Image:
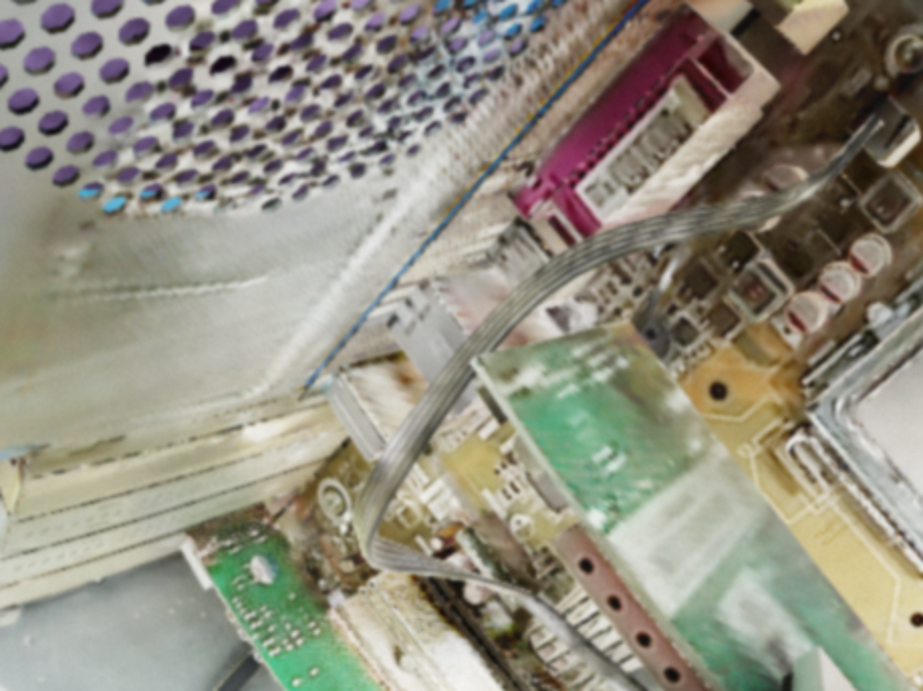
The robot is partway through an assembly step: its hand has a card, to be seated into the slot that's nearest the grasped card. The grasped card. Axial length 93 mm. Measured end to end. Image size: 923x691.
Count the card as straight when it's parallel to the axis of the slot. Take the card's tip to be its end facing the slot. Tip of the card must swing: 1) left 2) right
1

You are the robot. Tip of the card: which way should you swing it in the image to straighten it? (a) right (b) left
b

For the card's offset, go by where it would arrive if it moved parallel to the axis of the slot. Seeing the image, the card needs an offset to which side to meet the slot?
The left

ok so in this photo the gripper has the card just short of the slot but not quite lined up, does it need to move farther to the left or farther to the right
farther to the left

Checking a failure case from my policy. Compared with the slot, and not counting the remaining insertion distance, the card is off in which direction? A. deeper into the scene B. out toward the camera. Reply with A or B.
A

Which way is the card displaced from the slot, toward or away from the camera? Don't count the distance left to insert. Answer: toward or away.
away
